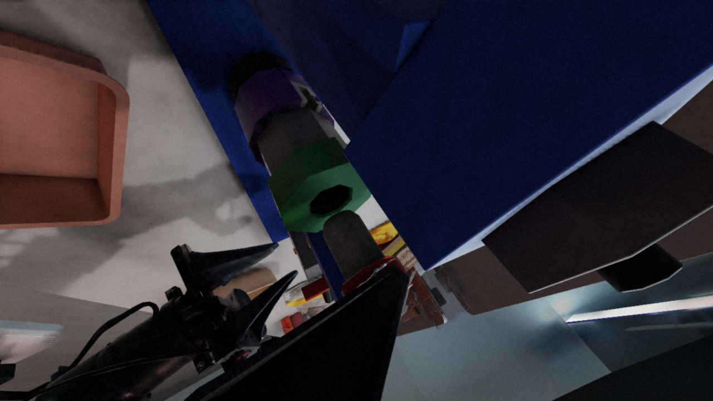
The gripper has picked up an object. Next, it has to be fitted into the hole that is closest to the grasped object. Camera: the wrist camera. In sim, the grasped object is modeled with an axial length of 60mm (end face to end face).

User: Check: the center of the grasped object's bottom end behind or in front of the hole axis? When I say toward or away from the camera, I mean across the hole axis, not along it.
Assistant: Behind

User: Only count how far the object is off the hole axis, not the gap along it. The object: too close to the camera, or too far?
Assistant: Too far

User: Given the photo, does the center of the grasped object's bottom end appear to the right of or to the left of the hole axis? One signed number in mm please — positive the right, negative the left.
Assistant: -2.0

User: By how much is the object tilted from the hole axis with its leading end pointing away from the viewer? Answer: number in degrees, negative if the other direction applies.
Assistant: -0.7

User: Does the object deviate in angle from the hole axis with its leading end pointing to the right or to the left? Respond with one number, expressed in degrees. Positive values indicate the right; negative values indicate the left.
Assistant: -0.2

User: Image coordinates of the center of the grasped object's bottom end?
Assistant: (338, 220)

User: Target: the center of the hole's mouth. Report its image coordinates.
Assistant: (331, 201)

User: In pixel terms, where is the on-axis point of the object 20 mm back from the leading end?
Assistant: (353, 248)

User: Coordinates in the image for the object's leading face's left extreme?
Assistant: (322, 229)

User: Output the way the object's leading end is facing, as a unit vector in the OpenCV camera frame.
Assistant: [-0.48, -0.75, 0.45]

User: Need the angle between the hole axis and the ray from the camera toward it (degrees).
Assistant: 59.7 degrees

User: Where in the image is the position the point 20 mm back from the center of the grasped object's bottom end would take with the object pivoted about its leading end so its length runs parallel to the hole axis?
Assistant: (353, 248)

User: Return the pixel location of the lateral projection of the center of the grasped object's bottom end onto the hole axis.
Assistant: (340, 217)
